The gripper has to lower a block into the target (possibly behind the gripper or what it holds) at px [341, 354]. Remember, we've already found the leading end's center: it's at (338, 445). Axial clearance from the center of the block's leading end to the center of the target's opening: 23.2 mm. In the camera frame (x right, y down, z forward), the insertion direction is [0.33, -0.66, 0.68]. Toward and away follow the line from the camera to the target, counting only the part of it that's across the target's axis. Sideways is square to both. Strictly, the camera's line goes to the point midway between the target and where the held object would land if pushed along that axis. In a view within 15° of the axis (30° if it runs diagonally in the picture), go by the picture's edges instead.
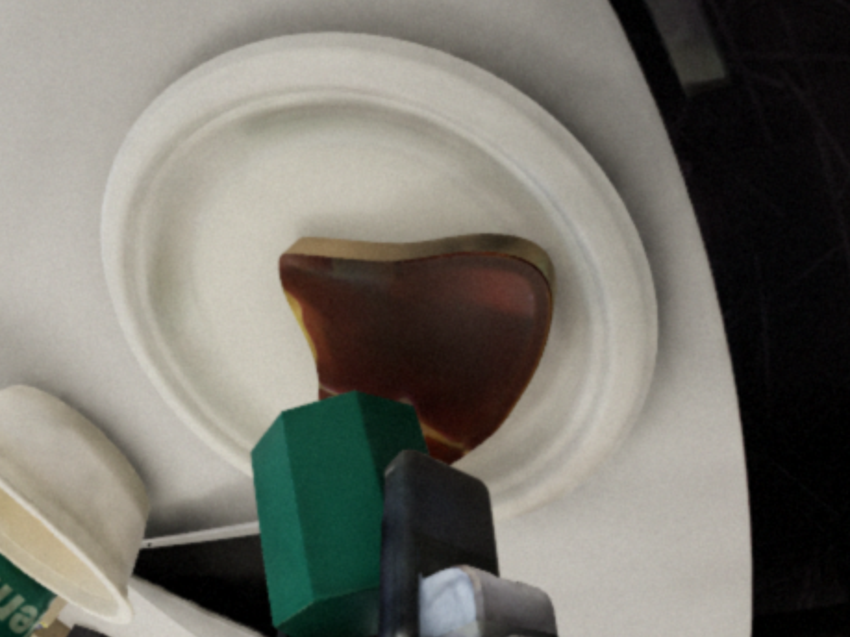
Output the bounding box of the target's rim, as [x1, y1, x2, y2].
[130, 89, 613, 515]
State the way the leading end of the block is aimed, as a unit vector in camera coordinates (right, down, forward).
[-0.21, -0.79, 0.58]
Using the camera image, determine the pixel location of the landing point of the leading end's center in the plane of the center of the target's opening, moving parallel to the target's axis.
(370, 381)
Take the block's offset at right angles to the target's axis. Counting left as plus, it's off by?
-10 mm
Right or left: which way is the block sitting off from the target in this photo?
right
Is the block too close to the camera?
No.
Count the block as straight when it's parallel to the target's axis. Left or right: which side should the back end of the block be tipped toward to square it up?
Left
